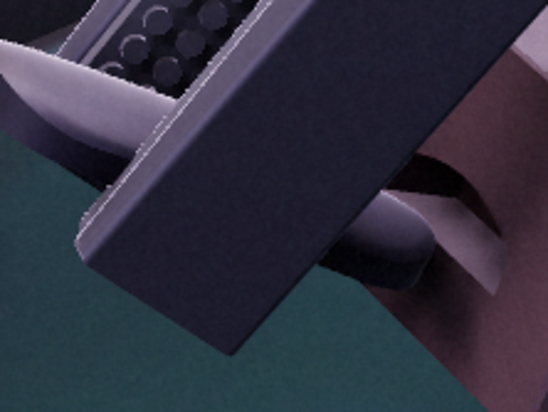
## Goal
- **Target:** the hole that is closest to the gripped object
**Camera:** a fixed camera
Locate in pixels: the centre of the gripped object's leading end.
(422, 245)
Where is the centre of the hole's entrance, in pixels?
(450, 209)
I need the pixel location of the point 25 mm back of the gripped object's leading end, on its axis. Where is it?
(233, 171)
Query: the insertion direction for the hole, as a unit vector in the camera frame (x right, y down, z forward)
[0.75, 0.09, 0.66]
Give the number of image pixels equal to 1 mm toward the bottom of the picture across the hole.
8.9
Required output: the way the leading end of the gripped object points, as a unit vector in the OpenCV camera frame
[0.80, 0.33, 0.50]
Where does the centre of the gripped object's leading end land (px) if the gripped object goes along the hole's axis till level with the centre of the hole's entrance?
(429, 246)
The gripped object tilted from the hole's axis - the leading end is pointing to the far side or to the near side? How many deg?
10.1° to the near side
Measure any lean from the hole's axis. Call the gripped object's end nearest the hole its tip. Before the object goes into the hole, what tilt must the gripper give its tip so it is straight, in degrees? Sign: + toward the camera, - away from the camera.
-10.1°
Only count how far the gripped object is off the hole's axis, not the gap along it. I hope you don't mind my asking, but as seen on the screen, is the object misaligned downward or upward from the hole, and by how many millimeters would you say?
Downward, 4.4 mm
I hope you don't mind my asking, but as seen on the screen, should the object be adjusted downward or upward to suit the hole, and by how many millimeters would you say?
Upward, 4.4 mm
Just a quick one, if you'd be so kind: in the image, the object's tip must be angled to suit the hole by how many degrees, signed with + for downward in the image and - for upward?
-13.2°
